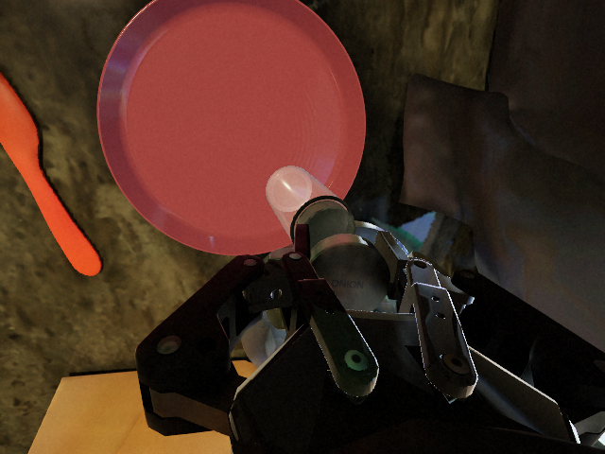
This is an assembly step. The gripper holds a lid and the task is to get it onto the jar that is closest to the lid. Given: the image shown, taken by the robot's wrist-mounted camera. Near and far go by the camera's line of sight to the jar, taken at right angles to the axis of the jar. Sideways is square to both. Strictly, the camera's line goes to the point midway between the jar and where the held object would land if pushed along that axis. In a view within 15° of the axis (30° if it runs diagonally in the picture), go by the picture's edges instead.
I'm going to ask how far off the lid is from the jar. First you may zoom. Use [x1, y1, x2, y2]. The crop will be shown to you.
[250, 160, 420, 330]
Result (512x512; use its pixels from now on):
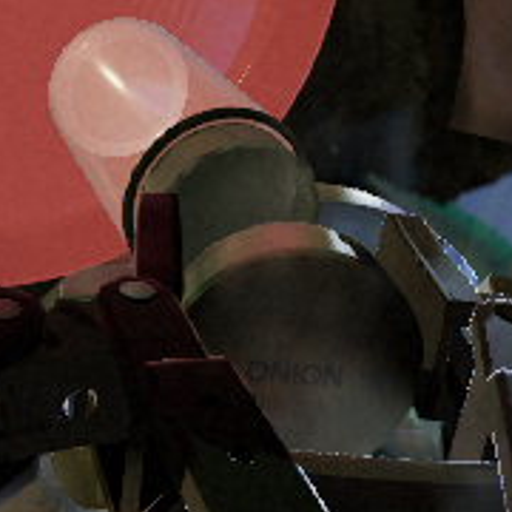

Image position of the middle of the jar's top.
(237, 224)

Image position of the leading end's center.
(281, 336)

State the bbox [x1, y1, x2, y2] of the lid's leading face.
[160, 222, 402, 441]

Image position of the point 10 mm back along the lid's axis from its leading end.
(291, 364)

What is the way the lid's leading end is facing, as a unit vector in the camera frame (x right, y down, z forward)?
[-0.03, -0.31, 0.95]

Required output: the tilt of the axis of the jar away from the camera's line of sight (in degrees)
36 degrees

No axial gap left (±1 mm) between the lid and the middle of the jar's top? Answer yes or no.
No

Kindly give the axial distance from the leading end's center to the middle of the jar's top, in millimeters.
29.6 mm

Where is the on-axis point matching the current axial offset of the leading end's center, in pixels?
(303, 299)

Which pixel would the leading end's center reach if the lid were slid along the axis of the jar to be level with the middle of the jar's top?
(219, 257)

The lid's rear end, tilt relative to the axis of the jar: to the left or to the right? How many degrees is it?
Left, 8 degrees

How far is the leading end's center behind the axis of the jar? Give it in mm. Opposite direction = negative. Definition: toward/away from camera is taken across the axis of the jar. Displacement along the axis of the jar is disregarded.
+3.5

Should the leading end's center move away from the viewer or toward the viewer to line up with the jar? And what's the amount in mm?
Toward, 3.5 mm

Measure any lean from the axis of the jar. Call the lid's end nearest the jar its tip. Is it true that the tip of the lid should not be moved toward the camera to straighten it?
No

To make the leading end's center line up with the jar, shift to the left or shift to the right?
Right

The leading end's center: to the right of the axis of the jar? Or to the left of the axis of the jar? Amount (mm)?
Left, 7.2 mm

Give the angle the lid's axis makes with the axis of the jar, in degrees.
18 degrees
